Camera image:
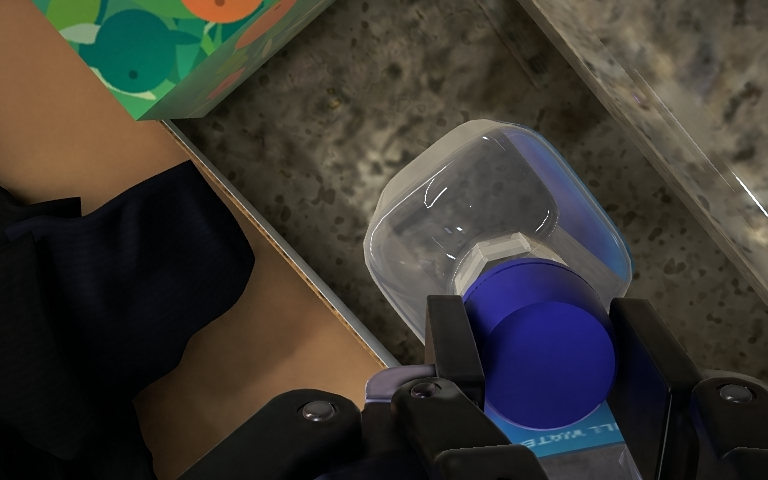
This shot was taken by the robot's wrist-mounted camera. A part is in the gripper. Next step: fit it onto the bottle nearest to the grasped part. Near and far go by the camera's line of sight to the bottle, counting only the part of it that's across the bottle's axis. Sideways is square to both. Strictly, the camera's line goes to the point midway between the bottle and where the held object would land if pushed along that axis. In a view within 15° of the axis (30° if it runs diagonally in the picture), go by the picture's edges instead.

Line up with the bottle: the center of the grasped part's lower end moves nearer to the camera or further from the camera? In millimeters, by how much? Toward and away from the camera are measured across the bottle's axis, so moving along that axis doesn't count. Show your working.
Leading end at (527, 329), bottle at (519, 305)
Gap along the axis ≈ 3.5 mm
Pushed straight on, it lands at (525, 325)
Its miss has a component of 20.7 px further from the camera
Scale that way ≈ 4.56 px/mm
Offset = 20.7 / 4.56 = 4.5 mm
Final answer: nearer, 4.5 mm

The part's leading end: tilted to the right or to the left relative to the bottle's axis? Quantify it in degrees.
0°

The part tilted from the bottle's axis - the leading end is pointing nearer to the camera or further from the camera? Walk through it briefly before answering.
If it were straight, the part would be seen about 17° from end-on
It's seen about 21° from end-on
Its back end leans 21 - 17 = 4° further from the camera, so its leading end points nearer to the camera
Final answer: nearer
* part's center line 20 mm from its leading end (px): (545, 363)
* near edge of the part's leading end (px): (495, 264)
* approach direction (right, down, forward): [0.04, -0.16, 0.99]
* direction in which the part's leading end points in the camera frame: [0.00, -0.22, 0.98]
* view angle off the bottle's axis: 15°
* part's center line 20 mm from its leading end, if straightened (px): (541, 357)
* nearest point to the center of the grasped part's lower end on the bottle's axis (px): (521, 308)
